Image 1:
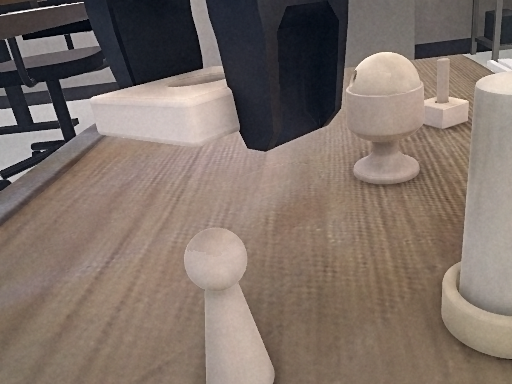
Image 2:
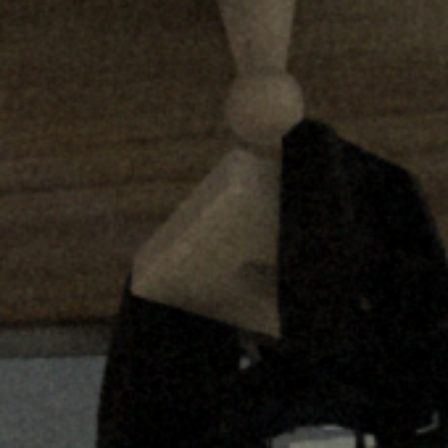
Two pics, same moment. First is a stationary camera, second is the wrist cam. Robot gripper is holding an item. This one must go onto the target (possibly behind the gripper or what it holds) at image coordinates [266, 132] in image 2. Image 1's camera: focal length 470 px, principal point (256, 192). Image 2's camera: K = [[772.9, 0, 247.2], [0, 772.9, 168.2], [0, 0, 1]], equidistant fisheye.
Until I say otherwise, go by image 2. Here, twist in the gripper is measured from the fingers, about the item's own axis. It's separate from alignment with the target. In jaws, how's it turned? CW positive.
-6°
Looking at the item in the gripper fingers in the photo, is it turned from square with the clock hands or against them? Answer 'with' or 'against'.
against
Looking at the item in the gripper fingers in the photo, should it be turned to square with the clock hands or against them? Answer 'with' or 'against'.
with
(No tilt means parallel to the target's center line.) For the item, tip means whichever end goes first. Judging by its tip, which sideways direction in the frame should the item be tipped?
Left
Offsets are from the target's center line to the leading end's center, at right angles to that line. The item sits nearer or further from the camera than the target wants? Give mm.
Nearer, 7 mm.
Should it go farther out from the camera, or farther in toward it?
Farther out from the camera, 7 mm.
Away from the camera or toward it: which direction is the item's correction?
Away from the camera.
